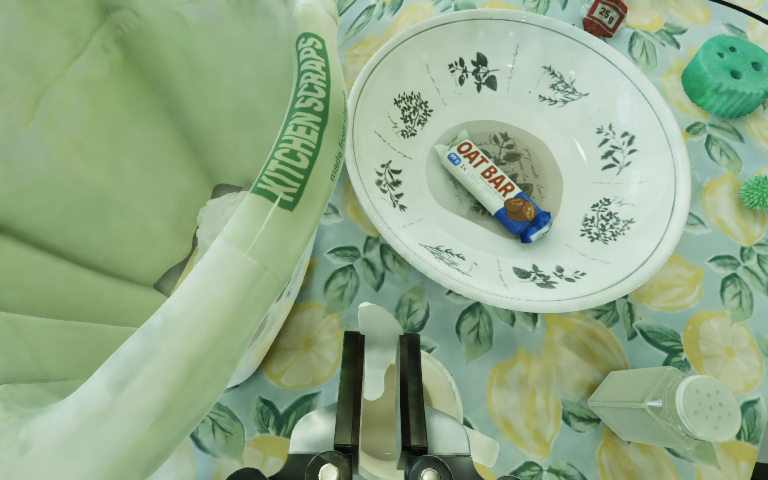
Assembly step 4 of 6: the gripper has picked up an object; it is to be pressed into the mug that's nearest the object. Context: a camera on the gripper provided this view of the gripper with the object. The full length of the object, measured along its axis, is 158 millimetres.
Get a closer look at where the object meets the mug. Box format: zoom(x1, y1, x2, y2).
zoom(230, 140, 570, 480)
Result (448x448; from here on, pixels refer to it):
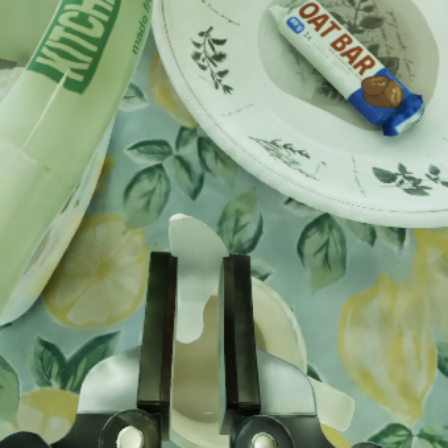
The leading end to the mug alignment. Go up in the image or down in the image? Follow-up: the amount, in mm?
7.3 mm down
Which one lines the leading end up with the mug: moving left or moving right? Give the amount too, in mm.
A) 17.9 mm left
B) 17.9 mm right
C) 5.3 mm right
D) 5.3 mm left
B
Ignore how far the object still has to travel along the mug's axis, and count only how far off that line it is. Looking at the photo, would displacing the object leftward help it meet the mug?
No
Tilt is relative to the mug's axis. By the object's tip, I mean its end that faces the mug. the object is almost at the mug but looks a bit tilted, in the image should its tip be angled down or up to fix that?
its tip should be angled up.
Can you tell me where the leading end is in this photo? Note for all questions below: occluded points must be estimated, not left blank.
(185, 340)
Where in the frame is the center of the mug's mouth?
(222, 357)
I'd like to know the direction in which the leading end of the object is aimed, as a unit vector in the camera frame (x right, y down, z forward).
[-0.05, 0.51, 0.86]
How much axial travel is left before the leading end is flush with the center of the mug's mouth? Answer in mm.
Unclear from nearly end-on: about 0 to 14 mm. A look from the side would help.
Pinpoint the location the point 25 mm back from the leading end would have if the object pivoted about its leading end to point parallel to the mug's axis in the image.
(187, 340)
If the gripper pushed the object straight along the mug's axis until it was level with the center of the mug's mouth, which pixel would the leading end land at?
(185, 341)
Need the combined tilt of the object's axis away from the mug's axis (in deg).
8
